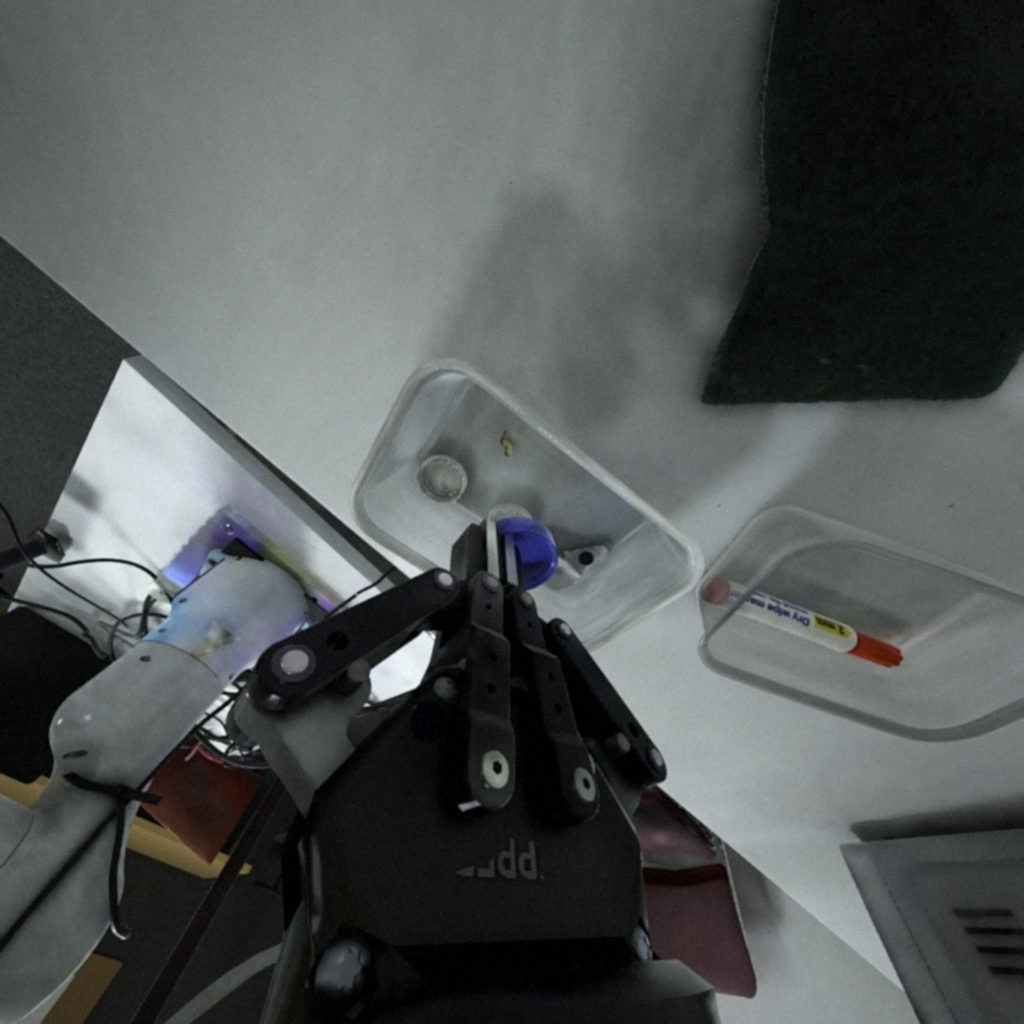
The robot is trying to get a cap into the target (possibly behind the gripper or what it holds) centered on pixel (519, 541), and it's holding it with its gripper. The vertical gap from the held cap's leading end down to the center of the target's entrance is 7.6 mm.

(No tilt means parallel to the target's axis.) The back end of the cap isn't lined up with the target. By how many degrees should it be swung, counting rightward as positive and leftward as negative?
-14°
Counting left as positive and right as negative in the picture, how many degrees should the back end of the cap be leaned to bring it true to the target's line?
14°
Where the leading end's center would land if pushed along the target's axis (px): (516, 539)
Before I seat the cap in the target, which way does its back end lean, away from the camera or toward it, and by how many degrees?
Away from the camera, by 2 degrees.
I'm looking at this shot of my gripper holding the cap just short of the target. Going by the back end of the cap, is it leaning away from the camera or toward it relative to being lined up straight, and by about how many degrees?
Away from the camera, 2°
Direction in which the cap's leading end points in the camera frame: [-0.07, -0.58, 0.81]
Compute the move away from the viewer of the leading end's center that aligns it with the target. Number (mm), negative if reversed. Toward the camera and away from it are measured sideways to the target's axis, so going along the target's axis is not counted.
+1
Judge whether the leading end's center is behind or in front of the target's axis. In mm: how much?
In front, 1 mm
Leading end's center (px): (514, 548)
